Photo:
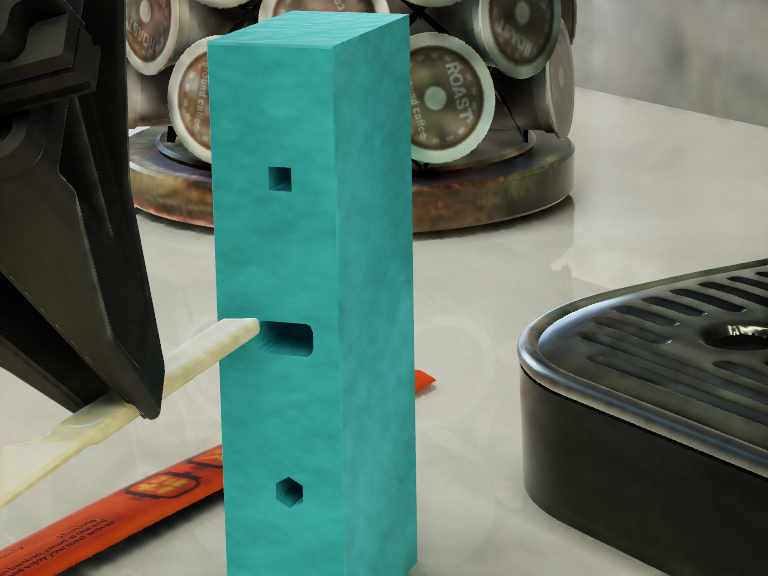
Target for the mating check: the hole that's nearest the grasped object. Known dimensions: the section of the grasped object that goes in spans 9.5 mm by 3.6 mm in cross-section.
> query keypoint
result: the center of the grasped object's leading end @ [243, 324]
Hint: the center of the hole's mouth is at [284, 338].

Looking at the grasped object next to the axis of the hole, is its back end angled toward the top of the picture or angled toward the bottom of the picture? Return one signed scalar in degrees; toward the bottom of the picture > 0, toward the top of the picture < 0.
0
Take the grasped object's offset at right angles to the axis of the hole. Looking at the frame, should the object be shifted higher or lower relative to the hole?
Lower
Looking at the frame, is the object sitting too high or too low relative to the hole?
Too high
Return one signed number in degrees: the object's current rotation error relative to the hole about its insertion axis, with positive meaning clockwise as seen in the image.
-5
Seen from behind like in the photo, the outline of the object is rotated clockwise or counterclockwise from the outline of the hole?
counterclockwise
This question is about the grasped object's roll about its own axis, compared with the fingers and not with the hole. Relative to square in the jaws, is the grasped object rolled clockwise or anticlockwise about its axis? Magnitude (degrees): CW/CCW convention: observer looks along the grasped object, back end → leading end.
clockwise, 10 degrees
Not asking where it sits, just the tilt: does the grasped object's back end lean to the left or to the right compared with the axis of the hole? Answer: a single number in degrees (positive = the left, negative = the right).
0
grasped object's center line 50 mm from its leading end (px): [145, 389]
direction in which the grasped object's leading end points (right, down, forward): [0.33, -0.24, 0.91]
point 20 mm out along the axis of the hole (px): [249, 363]
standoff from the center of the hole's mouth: 9.5 mm
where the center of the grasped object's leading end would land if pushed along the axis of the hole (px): [259, 313]
